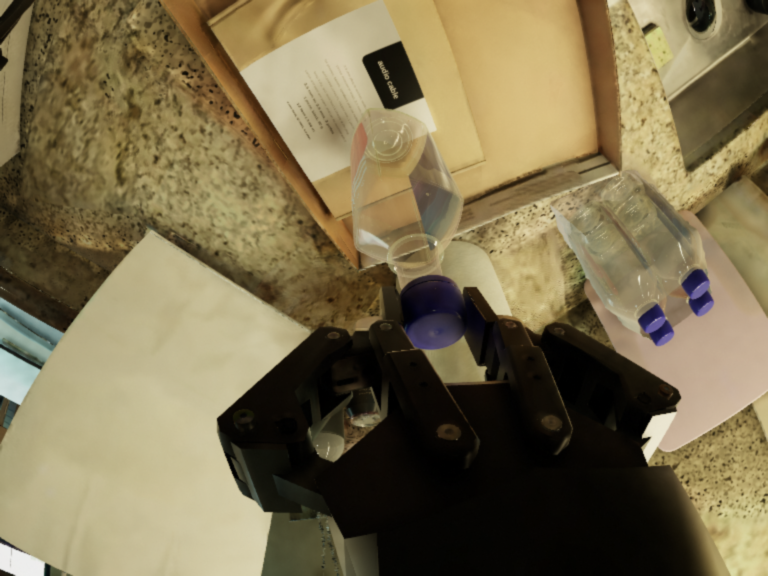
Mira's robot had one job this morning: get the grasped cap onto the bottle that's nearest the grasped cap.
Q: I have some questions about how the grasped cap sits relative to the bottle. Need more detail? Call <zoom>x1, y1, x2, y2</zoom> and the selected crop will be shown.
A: <zoom>350, 230, 500, 380</zoom>
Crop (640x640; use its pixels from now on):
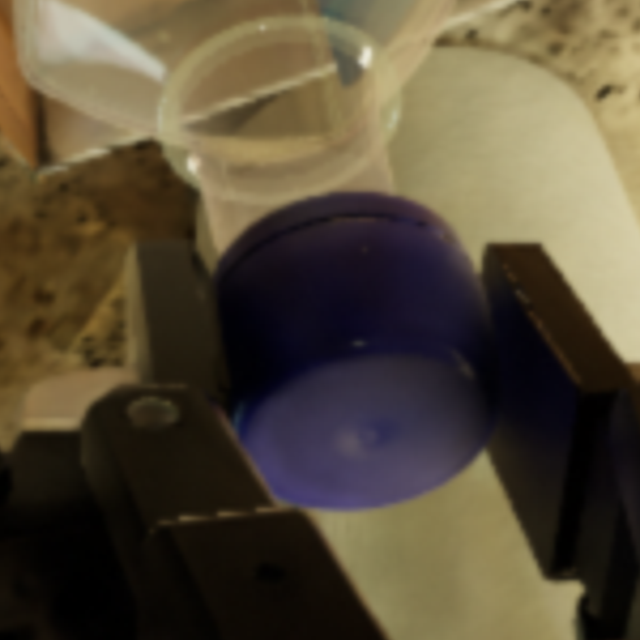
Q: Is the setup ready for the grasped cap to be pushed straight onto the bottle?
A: Not yet. Swing the grasped cap's rear end 4° to the far side, pivoting on its leading end. Move the grasped cap 2.2 mm left and 4.9 mm to the far side. Then push it straight on.
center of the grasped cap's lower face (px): (339, 285)
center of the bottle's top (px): (304, 219)
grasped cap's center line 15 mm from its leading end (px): (358, 386)
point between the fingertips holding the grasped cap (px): (338, 312)
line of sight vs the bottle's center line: 48°
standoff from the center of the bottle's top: 15.4 mm
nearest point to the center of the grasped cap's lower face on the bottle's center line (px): (326, 316)
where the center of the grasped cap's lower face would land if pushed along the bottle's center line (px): (316, 187)
